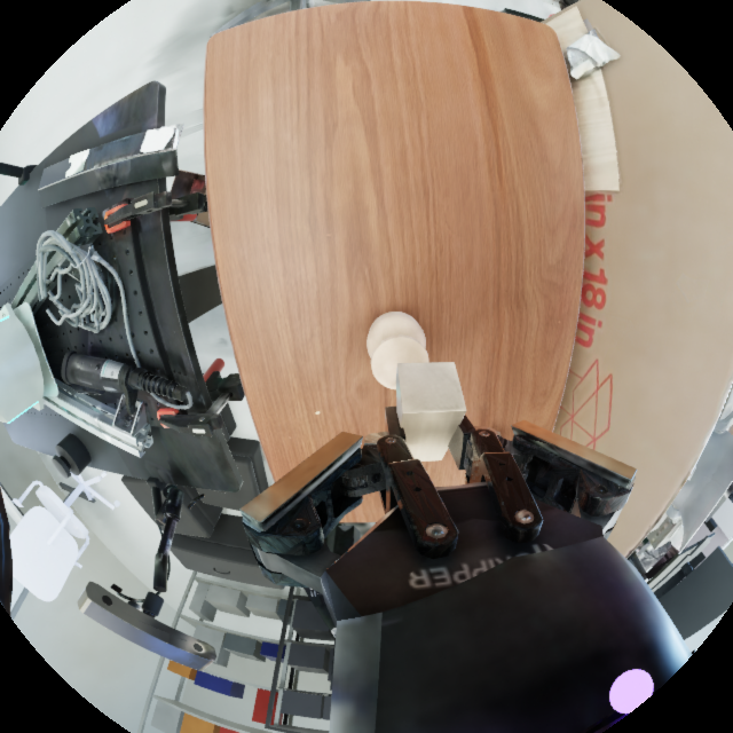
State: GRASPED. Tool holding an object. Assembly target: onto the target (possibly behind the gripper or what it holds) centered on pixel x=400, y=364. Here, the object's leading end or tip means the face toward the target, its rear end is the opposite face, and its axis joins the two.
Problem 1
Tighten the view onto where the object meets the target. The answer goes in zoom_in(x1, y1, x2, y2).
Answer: zoom_in(280, 300, 480, 500)
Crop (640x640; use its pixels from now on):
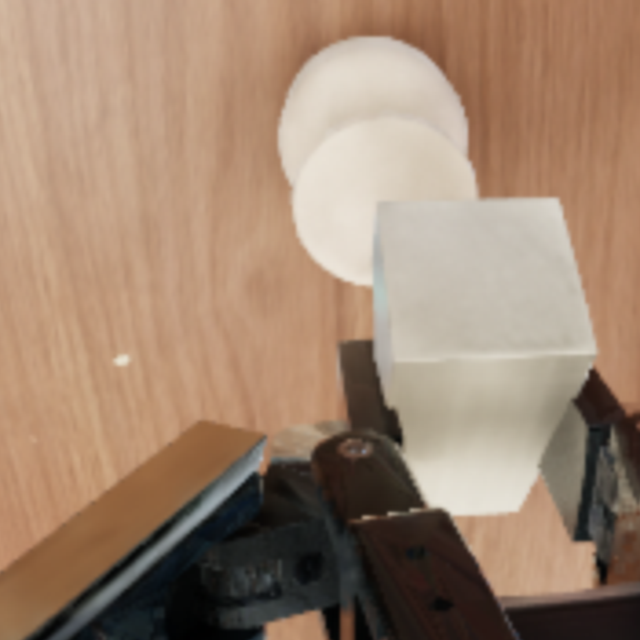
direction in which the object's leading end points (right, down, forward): [-0.01, -0.77, 0.63]
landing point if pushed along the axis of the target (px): (422, 211)
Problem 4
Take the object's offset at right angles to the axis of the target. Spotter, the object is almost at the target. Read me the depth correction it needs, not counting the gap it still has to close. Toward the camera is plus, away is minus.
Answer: +3.0 mm
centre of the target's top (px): (385, 206)
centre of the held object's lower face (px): (447, 306)
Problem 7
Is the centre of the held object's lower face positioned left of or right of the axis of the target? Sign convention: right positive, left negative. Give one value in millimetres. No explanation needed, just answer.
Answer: 7.6
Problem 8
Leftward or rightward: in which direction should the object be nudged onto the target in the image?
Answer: Leftward
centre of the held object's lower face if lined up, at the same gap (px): (402, 301)
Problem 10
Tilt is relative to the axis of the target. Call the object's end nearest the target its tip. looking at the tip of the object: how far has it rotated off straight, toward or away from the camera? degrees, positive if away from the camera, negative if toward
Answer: -26°
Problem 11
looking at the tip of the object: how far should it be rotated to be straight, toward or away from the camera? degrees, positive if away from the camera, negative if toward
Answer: +26°
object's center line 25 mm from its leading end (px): (462, 431)
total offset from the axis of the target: 8.2 mm
